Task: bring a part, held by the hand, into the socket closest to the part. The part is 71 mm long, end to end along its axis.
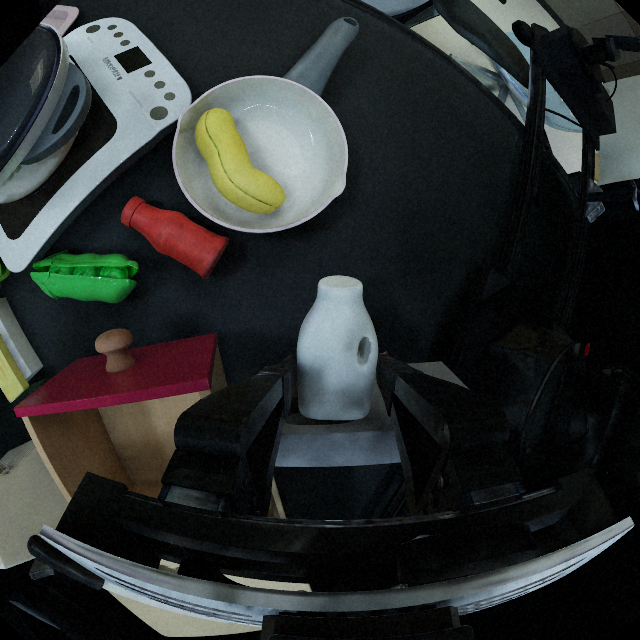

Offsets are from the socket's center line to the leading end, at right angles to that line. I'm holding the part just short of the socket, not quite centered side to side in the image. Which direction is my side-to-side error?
Rightward.
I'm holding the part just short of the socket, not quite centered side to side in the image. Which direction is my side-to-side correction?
Leftward.
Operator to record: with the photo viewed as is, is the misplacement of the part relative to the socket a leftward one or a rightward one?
Rightward
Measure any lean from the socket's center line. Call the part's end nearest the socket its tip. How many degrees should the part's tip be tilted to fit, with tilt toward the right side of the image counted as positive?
3.5°
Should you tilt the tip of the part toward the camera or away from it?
toward
